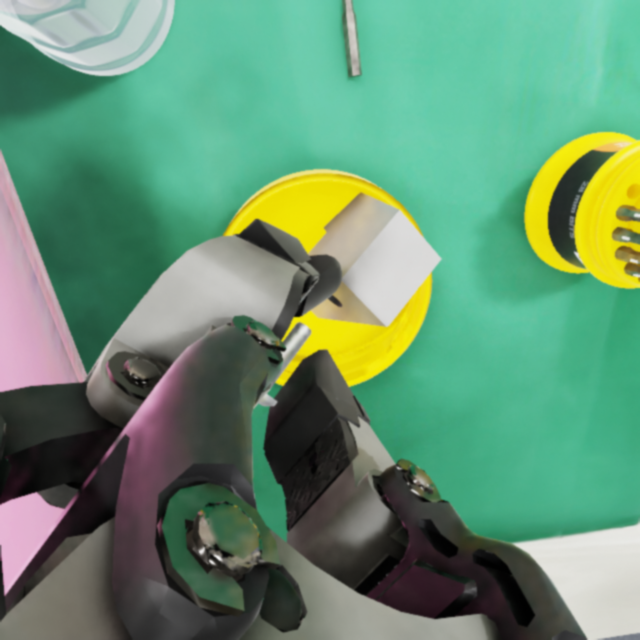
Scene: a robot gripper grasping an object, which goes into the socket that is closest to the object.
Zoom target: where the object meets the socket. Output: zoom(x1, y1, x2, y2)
zoom(250, 250, 370, 370)
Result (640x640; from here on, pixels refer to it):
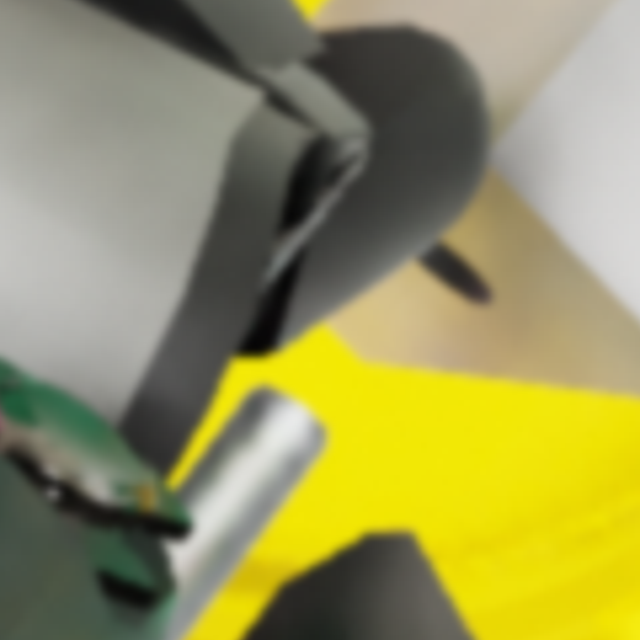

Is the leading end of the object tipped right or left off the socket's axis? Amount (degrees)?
left, 3°

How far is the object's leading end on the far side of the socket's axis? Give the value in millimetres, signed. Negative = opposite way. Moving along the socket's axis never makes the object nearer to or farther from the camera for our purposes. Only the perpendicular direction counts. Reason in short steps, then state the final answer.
Leading end at (295, 407), socket at (445, 264)
Gap along the axis ≈ 11.7 mm
Pushed straight in, it lands at (443, 232)
Its miss has a component of 24.2 px to the near side
Scale that way ≈ 5.29 px/mm
Offset = 24.2 / 5.29 = 4.6 mm
Final answer: -4.6

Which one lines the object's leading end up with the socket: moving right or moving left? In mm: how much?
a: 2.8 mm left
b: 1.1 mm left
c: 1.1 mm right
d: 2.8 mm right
c

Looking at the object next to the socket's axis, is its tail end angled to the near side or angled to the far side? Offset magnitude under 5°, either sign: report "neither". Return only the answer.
neither

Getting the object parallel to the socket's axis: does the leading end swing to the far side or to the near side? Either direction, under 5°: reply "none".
none
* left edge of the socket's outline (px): (398, 225)
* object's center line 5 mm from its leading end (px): (235, 488)
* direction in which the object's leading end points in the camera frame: [0.58, -0.79, 0.19]
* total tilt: 3°
